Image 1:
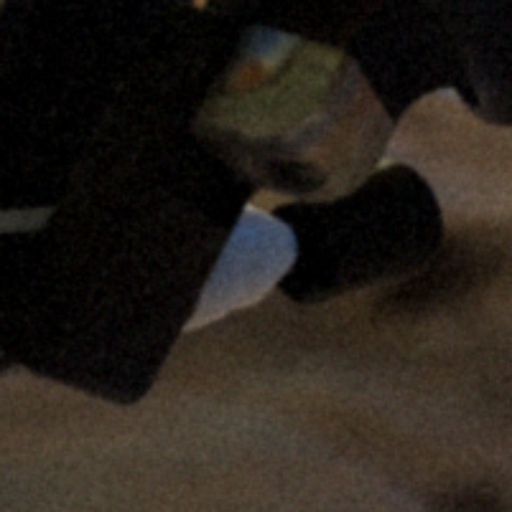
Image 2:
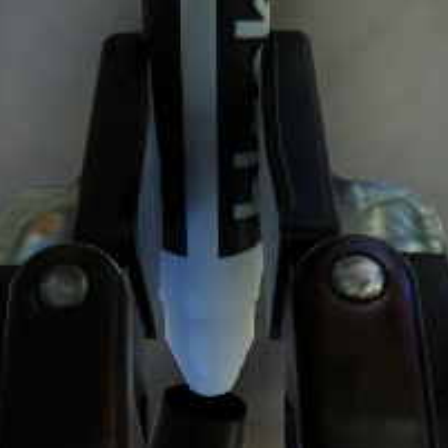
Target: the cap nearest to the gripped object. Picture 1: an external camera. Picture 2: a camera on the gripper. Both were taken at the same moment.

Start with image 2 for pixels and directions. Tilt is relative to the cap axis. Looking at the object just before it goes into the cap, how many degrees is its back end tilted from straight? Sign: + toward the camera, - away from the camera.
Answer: +15°
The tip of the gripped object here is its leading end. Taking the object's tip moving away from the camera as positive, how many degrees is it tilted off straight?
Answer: 15°
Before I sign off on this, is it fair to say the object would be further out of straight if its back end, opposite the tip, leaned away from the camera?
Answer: No
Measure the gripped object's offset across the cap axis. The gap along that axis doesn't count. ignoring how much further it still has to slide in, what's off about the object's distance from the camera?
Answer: it's too close
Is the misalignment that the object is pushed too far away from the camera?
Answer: No
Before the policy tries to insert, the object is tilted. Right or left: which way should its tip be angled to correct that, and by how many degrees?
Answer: Left, 10 degrees
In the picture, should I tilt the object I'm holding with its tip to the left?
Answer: Yes
